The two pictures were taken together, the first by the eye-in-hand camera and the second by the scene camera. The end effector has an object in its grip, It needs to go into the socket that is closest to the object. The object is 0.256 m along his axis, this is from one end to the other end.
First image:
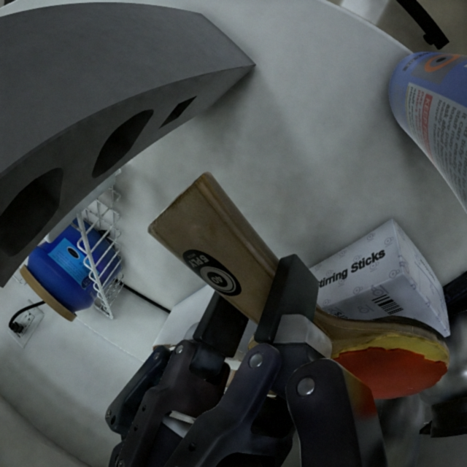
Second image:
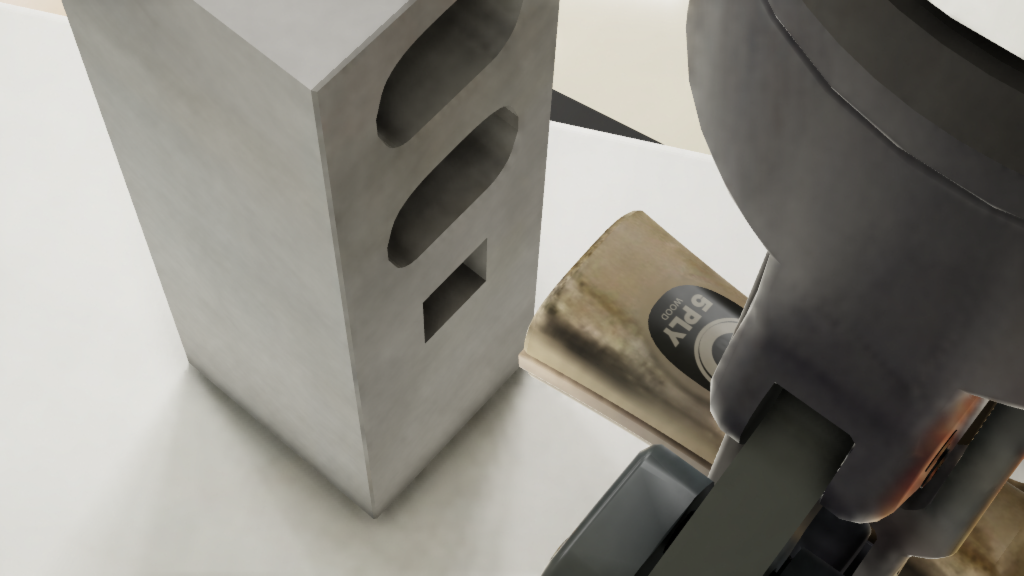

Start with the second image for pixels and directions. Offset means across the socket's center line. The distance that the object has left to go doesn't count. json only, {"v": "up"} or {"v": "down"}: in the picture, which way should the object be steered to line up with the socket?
{"v": "up"}

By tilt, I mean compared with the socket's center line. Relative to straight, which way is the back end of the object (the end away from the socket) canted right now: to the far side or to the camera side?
Camera side

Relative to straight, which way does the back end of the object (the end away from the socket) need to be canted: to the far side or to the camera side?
Far side
